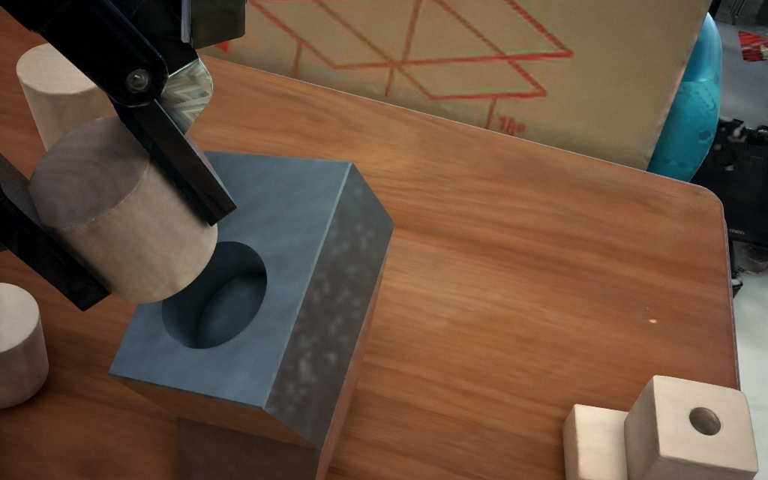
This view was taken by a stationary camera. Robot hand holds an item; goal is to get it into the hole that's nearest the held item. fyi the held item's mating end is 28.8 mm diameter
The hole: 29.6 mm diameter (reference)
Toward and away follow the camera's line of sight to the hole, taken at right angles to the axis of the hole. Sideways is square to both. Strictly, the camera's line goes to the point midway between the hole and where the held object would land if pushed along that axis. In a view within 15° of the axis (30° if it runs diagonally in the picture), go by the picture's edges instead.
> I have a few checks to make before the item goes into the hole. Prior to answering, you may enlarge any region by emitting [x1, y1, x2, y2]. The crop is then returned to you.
[0, 80, 330, 410]
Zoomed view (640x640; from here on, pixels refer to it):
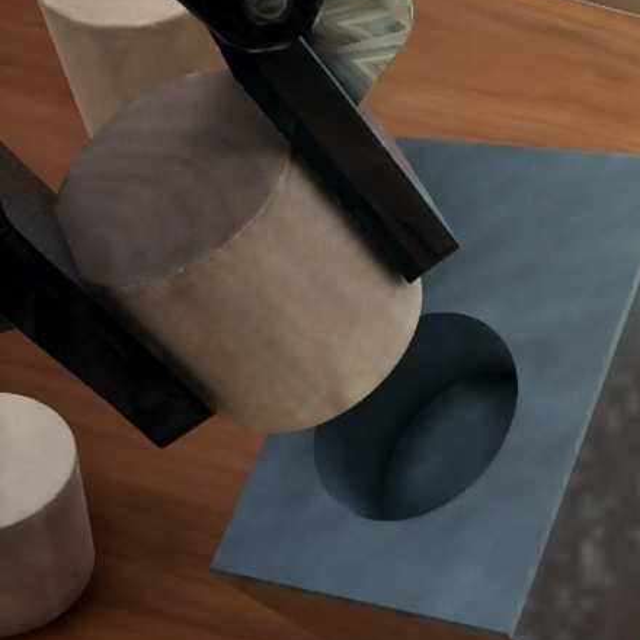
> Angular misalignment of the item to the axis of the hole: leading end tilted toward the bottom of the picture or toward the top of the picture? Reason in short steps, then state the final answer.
Leading end at (312, 328)
20 mm back along its center line: (220, 230)
If it were straight, that would be at (212, 243)
The difference has a component of 15.4 px toward the top of the picture
At about 9.33 px/mm, that's 15.4 / 9.33 = 1.7 mm
Its tail end leans asin(1.7 / 20) = 5° that way, so its leading end points toward the bottom of the picture
=> Down
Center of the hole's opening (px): (414, 413)
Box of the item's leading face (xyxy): [203, 230, 423, 434]
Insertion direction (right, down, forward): [0.34, 0.47, 0.82]
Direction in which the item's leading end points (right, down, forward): [0.31, 0.54, 0.78]
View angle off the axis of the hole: 40 degrees
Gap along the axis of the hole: 23.7 mm
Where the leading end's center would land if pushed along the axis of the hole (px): (411, 413)
